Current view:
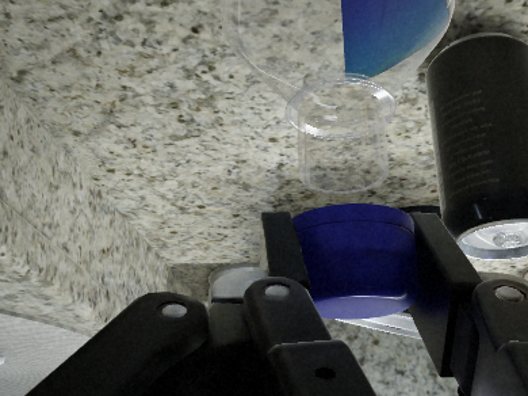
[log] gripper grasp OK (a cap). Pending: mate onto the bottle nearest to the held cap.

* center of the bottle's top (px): [343, 174]
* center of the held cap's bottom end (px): [348, 225]
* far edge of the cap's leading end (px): [349, 245]
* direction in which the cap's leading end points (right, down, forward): [0.01, -0.92, 0.38]
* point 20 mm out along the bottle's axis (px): [347, 240]
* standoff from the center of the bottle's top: 25.7 mm
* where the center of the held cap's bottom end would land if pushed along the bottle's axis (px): [343, 132]
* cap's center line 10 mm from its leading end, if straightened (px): [350, 265]

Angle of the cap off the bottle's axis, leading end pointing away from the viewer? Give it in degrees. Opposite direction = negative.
-3.5

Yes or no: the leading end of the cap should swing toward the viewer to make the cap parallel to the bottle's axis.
no

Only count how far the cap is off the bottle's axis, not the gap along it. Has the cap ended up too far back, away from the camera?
No

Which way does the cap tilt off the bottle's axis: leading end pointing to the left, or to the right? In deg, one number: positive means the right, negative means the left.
-0.5
